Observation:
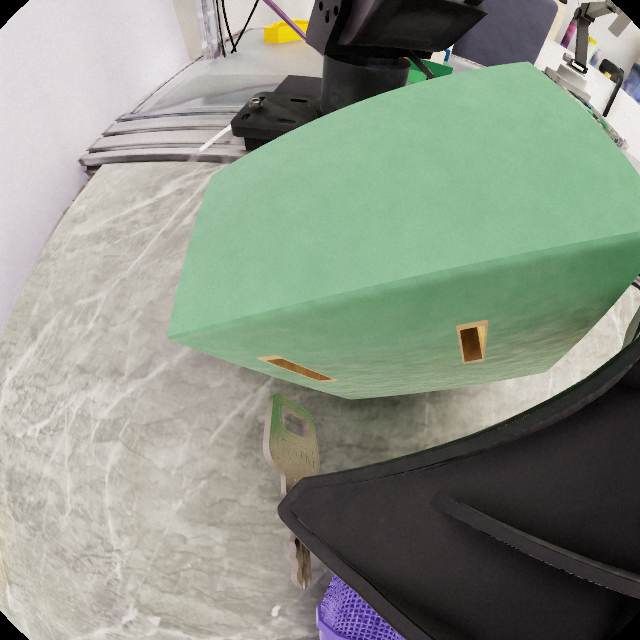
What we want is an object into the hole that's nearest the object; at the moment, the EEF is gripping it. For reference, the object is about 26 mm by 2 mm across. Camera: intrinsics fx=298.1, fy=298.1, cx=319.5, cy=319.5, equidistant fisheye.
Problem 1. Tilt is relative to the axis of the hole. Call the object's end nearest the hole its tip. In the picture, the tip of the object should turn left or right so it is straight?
right
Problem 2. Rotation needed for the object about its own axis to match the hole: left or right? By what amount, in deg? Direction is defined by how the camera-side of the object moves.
2 degrees left
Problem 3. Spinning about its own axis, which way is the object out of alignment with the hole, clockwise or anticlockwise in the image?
It's out clockwise.
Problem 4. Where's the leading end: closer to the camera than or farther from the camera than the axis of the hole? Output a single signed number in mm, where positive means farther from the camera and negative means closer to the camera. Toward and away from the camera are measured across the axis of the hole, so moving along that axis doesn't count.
0
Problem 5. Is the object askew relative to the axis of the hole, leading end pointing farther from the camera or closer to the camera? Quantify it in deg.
17 degrees farther
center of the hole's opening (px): (303, 371)
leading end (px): (292, 403)
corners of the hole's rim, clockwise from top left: (264, 360), (281, 358), (333, 379), (319, 380)
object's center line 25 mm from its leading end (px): (296, 490)
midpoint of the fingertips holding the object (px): (324, 470)
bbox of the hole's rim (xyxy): [264, 358, 333, 380]
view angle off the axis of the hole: 77 degrees
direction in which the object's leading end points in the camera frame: [-0.07, -0.77, 0.63]
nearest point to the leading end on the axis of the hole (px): (302, 403)
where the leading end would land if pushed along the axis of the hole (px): (293, 371)
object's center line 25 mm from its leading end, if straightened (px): (291, 489)
